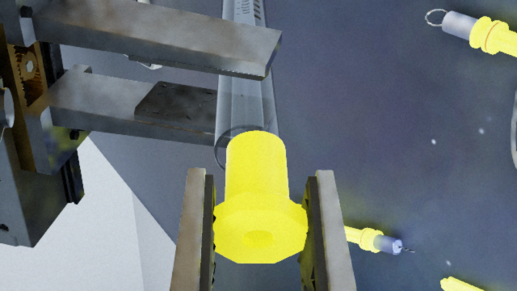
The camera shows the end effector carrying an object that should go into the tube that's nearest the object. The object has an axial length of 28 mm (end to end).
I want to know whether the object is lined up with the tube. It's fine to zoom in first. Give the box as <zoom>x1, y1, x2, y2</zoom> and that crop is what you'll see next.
<zoom>110, 50, 320, 260</zoom>
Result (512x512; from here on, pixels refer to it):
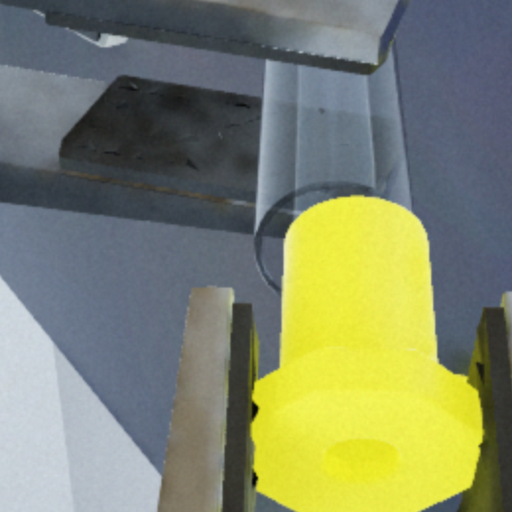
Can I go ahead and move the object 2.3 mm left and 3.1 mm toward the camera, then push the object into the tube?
No. That move goes the wrong way. Swing the object's tail end 12.3 deg toward the camera, pivoting on its leading end. Shift the object 2.3 mm left and 3.1 mm away from the camera. Then push it straight in.
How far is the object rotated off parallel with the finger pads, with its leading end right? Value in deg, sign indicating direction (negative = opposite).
-0.1
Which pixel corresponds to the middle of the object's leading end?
(356, 243)
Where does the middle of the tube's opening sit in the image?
(336, 251)
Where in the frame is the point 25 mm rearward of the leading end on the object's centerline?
(360, 431)
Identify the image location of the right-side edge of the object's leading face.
(427, 241)
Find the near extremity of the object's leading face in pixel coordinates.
(354, 193)
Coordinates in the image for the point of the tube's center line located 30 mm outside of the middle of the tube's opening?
(341, 436)
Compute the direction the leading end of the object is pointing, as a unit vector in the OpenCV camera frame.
[-0.02, -0.75, 0.66]
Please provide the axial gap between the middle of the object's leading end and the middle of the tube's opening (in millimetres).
2.7 mm
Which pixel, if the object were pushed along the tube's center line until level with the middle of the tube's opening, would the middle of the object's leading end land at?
(355, 229)
